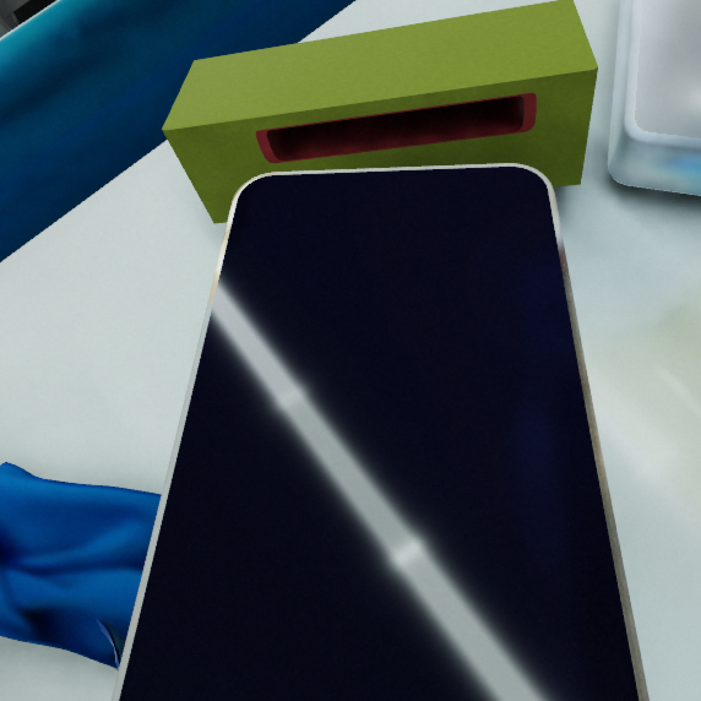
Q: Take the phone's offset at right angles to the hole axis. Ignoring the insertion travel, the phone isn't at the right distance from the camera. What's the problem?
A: It's too close to the camera.
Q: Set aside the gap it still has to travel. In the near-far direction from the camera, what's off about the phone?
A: It's too near the camera.
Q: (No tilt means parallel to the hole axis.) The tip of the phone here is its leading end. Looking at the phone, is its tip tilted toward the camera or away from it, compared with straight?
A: toward
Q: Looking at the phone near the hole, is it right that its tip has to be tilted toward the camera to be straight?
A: No
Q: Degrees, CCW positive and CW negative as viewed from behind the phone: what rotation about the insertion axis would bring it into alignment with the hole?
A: 6°
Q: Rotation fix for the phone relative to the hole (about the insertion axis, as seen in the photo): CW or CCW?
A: CCW
